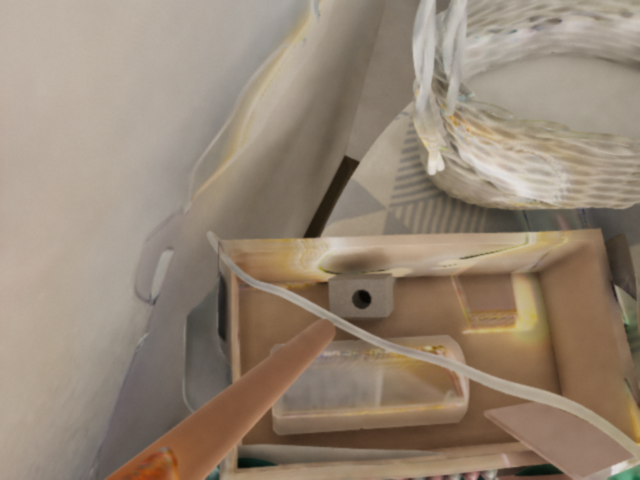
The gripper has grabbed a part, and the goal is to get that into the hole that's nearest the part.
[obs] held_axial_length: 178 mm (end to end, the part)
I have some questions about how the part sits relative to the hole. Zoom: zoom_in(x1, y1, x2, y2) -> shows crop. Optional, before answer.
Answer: zoom_in(260, 240, 390, 370)
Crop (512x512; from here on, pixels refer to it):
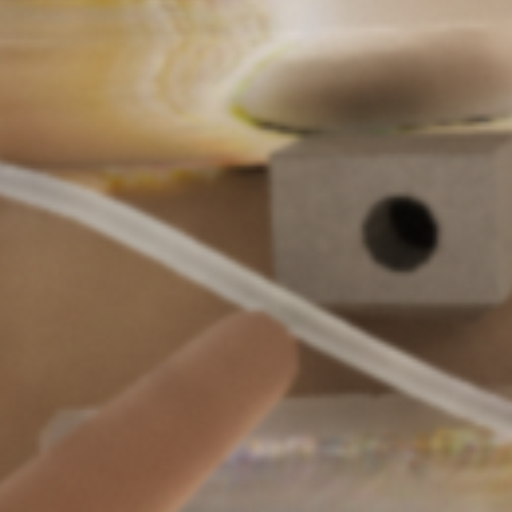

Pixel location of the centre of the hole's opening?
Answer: (399, 233)

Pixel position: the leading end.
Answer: (250, 357)

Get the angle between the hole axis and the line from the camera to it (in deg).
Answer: 15

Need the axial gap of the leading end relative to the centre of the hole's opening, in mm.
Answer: 90.1

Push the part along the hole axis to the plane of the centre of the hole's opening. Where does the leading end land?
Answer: (431, 213)

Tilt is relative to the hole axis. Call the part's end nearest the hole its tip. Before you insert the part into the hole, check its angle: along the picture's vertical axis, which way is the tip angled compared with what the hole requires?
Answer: Down

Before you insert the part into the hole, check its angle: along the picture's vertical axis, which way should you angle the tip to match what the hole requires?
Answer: Up

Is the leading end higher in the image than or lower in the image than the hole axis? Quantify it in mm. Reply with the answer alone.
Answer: 3.1 mm higher

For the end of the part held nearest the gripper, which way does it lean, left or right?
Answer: right

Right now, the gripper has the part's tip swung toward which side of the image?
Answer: Left
